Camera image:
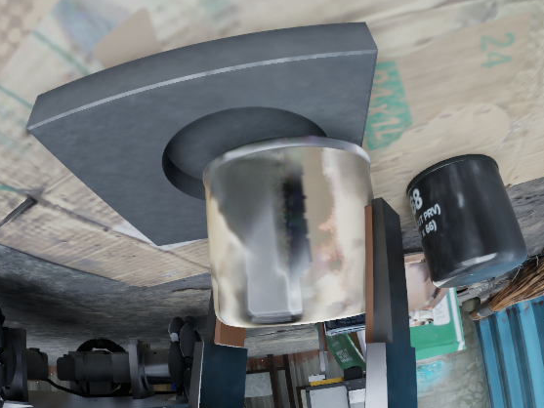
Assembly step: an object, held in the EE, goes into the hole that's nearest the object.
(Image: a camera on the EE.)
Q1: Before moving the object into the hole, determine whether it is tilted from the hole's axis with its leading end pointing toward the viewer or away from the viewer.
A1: Toward
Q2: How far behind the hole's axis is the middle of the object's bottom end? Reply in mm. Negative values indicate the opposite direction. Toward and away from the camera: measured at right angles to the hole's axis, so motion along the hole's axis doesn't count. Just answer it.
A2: -4.2
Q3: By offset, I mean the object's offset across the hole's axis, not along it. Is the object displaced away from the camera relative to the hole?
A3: No
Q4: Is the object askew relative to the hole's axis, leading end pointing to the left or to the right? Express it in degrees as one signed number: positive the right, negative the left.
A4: 1
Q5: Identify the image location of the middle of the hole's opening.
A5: (247, 164)
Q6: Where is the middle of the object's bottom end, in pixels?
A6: (286, 168)
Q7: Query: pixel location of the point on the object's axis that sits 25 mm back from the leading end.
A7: (292, 227)
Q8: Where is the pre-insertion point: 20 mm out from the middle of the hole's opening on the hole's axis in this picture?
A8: (250, 206)
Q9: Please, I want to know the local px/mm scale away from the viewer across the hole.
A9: 1.3
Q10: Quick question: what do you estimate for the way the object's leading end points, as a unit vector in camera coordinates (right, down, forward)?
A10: [-0.11, -0.98, 0.15]
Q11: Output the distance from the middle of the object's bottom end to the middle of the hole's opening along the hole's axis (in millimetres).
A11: 6.7
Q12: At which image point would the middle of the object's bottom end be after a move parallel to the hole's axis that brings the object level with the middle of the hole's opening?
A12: (284, 154)
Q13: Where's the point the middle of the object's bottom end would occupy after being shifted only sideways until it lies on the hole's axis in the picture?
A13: (248, 178)
